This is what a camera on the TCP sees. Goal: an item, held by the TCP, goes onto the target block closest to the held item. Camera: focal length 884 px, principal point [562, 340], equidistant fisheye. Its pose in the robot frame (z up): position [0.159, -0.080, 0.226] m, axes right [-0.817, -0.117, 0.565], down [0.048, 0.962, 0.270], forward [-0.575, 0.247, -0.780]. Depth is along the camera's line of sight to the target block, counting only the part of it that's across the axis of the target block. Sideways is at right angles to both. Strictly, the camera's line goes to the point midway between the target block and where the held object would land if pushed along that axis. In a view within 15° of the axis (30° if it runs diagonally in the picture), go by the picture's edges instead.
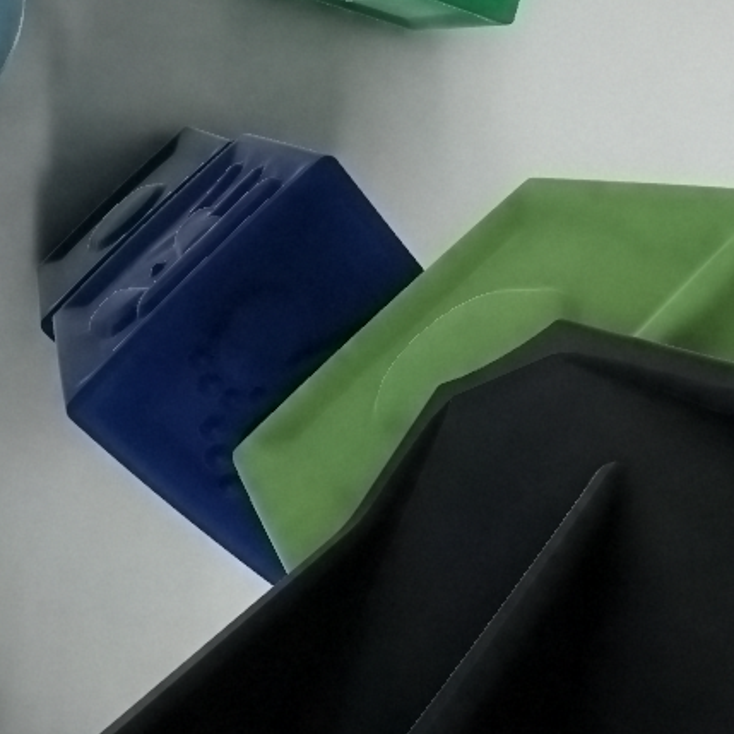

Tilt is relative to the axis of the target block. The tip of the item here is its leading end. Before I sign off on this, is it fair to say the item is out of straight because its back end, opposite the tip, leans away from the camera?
No

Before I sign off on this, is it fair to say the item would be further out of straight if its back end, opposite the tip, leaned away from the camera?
No

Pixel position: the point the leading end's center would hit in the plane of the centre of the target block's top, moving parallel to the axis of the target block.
[426, 391]

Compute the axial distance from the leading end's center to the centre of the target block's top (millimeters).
24

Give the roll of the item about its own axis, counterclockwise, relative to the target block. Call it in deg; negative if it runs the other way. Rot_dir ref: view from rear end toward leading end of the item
-1.4

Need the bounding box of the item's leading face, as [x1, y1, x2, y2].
[225, 169, 715, 681]

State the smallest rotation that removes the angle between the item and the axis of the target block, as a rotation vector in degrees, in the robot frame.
[-5, -6, 0]

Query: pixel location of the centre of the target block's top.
[311, 400]

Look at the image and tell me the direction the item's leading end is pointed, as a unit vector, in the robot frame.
[-0.11, 0.09, -0.99]

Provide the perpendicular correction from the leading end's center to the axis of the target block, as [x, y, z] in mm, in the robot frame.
[19.7, 0.0, 0.0]

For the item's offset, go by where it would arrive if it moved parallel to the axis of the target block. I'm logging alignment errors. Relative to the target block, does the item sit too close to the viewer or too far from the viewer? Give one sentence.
It sits too far from the viewer.

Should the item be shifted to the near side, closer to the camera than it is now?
Yes

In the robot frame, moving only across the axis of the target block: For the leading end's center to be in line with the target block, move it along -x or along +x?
+x

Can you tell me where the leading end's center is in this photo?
[501, 445]

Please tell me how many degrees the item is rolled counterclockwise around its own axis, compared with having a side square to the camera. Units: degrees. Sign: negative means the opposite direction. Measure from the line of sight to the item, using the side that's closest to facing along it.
-12.8
